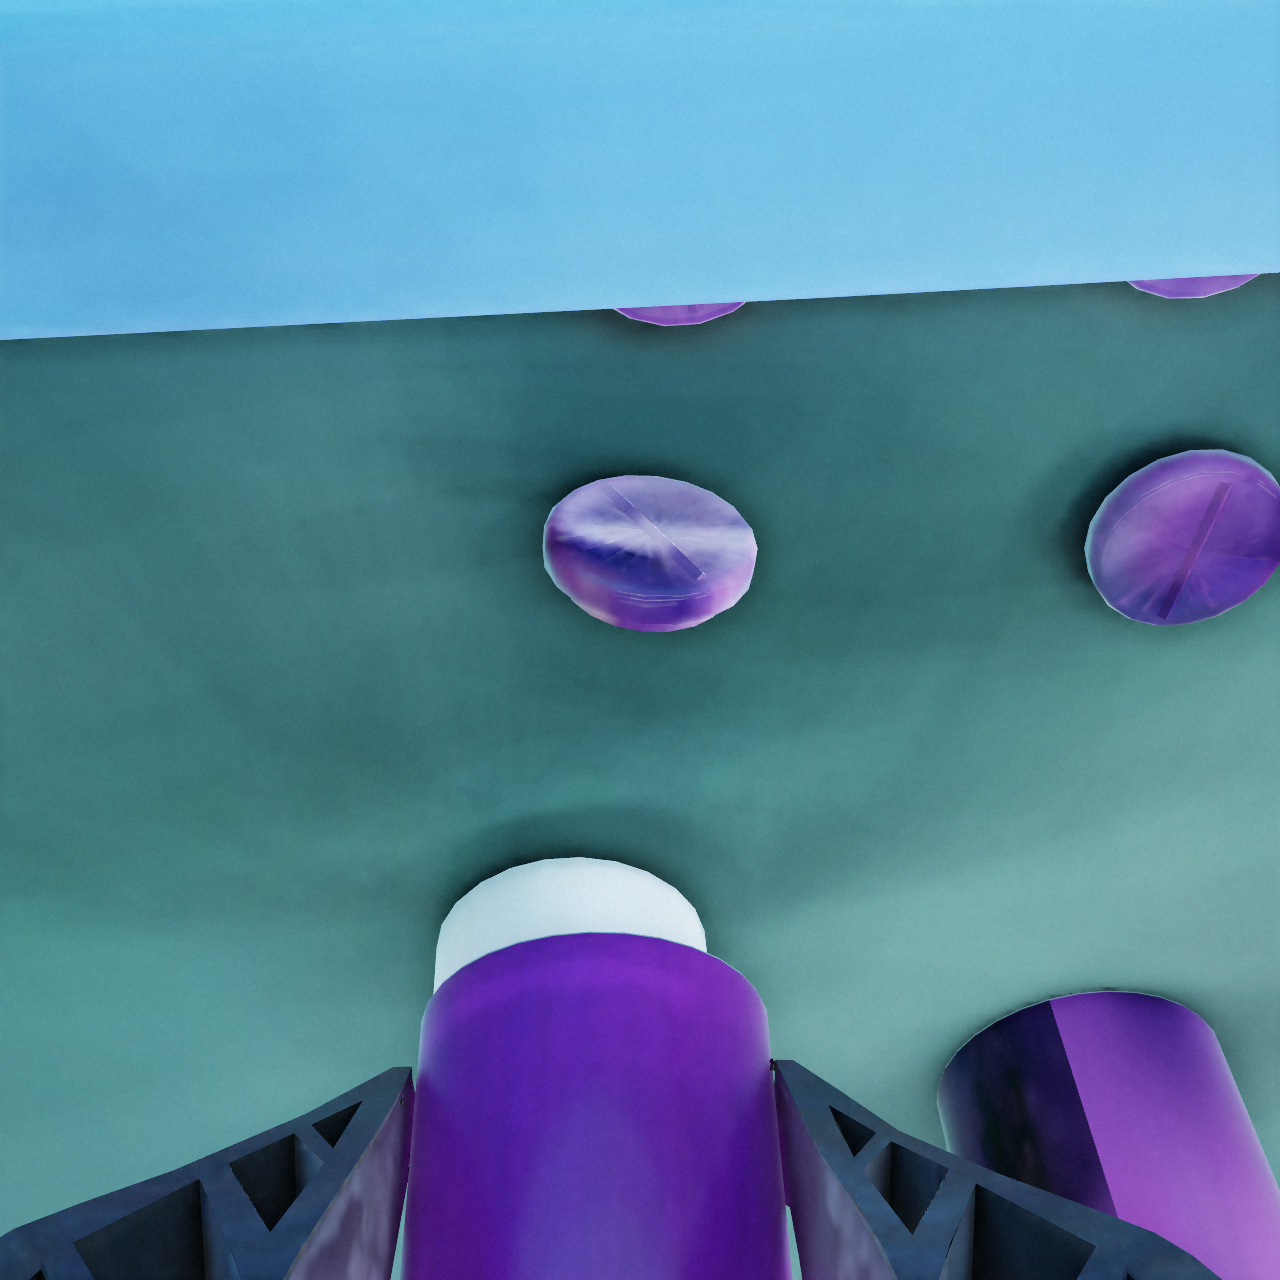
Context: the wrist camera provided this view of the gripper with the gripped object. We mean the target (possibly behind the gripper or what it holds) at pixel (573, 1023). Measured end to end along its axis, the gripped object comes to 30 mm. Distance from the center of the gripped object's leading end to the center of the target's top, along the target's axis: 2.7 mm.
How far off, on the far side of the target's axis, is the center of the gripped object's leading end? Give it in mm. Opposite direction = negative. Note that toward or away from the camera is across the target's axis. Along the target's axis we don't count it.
-3
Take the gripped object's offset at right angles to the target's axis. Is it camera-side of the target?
Yes.
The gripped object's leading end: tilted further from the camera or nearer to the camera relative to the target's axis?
Nearer
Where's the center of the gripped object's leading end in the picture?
(595, 1028)
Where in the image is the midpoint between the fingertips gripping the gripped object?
(597, 1165)
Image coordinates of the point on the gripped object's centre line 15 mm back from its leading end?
(596, 1212)
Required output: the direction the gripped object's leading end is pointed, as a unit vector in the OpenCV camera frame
[-0.03, -0.71, 0.71]
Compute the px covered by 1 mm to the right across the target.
12.2
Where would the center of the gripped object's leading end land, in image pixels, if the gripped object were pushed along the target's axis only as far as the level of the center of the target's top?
(594, 1000)
